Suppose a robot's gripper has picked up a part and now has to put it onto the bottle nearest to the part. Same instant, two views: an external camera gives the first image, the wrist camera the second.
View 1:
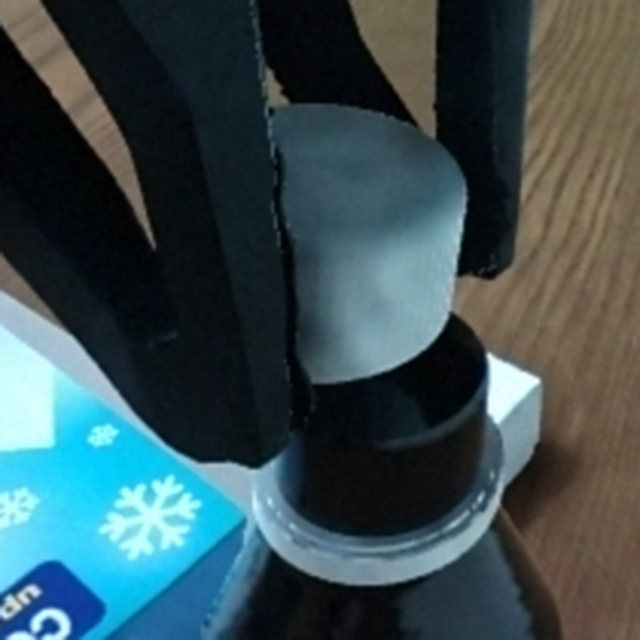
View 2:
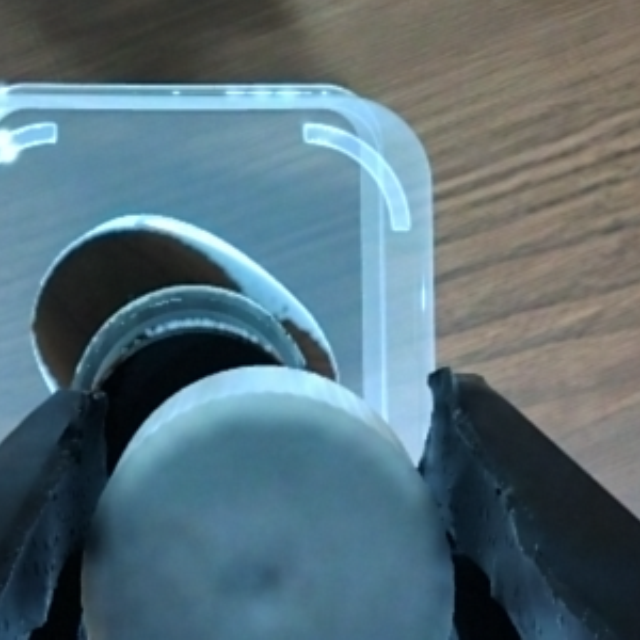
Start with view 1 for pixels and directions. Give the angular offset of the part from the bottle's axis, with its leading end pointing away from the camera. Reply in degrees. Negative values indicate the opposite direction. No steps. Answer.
-1

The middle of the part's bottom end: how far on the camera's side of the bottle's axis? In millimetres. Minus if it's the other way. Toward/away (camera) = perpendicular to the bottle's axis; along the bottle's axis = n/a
1.4

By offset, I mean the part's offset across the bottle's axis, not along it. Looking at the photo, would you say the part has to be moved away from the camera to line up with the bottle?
Yes

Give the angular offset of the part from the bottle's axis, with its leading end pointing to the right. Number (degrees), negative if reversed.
-6

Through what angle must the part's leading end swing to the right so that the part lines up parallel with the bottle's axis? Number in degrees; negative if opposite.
6

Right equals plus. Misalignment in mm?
-7.7 mm

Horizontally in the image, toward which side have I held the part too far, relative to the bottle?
The left.
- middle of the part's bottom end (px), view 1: x=312, y=289
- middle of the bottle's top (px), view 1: x=381, y=361
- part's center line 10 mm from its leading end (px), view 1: x=321, y=211
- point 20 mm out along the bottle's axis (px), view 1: x=384, y=216
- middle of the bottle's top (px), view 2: x=196, y=446
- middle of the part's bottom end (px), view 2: x=265, y=530
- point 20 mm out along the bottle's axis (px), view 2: x=201, y=511
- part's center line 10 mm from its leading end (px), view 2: x=266, y=566
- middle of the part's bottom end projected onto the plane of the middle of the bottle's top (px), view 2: x=255, y=489
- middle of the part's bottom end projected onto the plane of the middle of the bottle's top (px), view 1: x=313, y=374
